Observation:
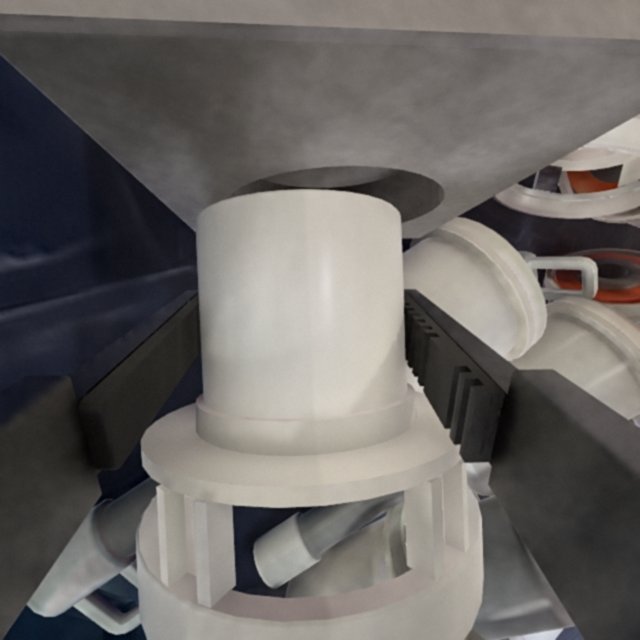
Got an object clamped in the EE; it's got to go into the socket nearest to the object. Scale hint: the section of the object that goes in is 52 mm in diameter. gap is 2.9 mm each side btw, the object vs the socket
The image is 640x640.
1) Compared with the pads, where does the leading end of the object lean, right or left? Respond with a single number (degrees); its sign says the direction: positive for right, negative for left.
-2
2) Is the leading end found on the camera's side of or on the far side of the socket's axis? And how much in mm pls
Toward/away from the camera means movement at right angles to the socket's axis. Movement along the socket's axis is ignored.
Camera's side, 4 mm
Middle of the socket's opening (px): [333, 210]
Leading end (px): [299, 224]
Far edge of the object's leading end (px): [304, 243]
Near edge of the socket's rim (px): [338, 166]
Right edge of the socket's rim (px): [438, 205]
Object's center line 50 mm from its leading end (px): [307, 412]
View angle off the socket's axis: 74 degrees
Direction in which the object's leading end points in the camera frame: [-0.04, -1.00, -0.02]
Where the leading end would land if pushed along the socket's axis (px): [298, 206]
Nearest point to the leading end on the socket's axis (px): [333, 226]
